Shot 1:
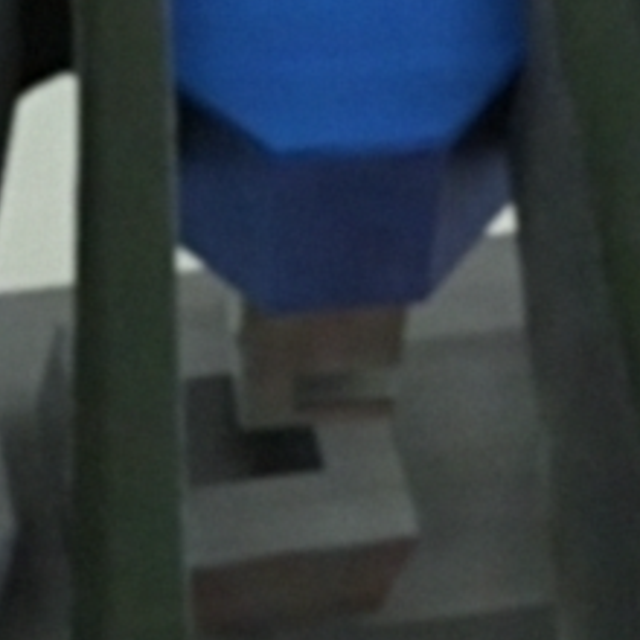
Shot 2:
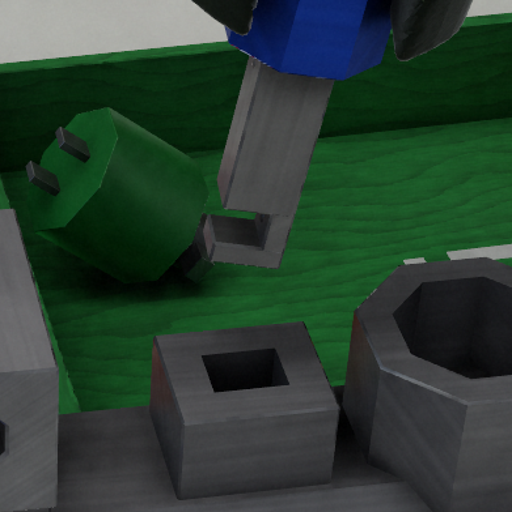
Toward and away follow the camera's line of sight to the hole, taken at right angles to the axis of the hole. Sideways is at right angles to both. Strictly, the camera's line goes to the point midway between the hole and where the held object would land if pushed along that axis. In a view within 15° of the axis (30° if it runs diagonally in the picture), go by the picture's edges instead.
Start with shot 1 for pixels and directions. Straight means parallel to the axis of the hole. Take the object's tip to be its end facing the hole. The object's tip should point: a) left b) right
a
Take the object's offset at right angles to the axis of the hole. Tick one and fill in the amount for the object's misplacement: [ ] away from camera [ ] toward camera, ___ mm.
Toward camera, 2.4 mm
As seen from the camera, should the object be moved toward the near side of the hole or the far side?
far
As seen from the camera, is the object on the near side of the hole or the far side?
near
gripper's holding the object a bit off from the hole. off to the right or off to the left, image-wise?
to the right
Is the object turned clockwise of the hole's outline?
Yes.
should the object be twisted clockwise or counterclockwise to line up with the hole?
counterclockwise
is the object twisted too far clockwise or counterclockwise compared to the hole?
clockwise
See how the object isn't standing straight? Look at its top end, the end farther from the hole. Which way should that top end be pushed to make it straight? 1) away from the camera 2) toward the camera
1
